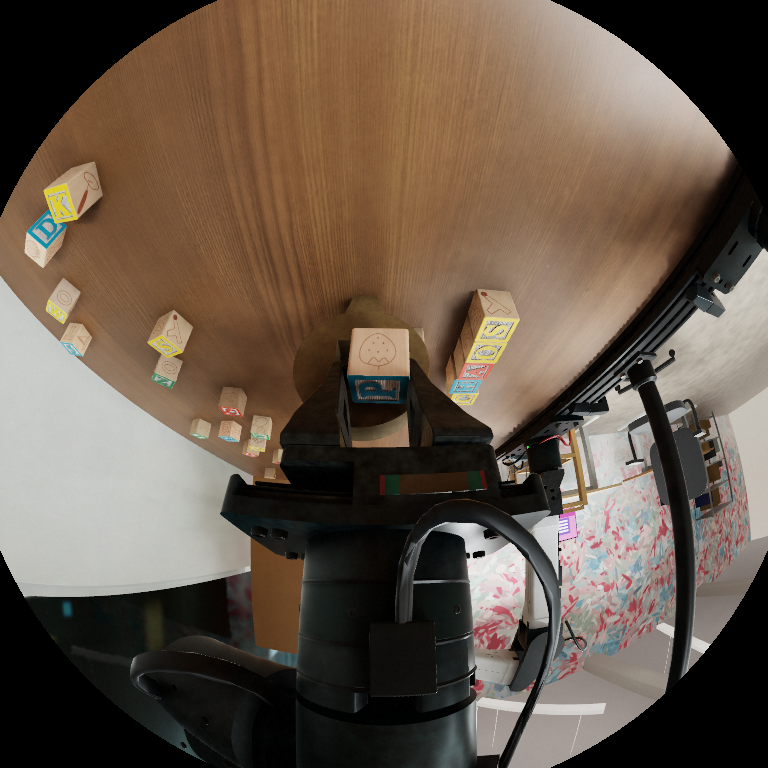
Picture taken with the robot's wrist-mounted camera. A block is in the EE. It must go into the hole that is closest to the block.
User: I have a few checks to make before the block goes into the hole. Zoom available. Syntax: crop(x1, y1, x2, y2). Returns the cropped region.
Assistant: crop(290, 310, 480, 500)
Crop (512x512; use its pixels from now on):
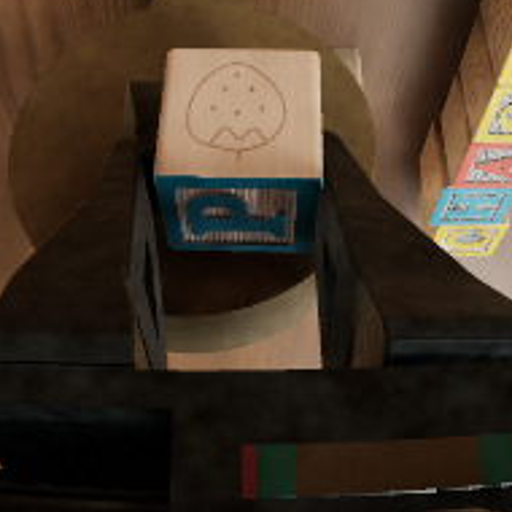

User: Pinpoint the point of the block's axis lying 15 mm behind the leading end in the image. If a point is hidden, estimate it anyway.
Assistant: (241, 152)

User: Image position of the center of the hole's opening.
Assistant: (189, 137)

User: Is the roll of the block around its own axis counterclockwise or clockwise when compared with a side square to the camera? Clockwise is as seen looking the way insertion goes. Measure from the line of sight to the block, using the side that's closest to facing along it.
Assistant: clockwise

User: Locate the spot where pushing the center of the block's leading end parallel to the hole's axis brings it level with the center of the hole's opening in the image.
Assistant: (243, 206)

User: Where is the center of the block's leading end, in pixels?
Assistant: (243, 190)

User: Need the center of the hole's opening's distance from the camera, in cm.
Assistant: 18.6 cm

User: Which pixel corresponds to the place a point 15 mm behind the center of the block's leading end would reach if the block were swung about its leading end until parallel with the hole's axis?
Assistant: (241, 153)

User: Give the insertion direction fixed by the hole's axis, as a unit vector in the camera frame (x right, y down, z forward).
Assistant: [0.01, 0.48, 0.88]

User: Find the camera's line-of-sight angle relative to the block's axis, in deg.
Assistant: 31

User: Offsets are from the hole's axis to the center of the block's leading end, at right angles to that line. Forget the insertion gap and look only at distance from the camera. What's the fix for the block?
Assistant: Move it away from the camera.

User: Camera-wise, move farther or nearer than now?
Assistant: Farther

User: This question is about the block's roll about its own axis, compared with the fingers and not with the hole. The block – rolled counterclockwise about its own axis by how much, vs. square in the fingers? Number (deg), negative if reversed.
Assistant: -2
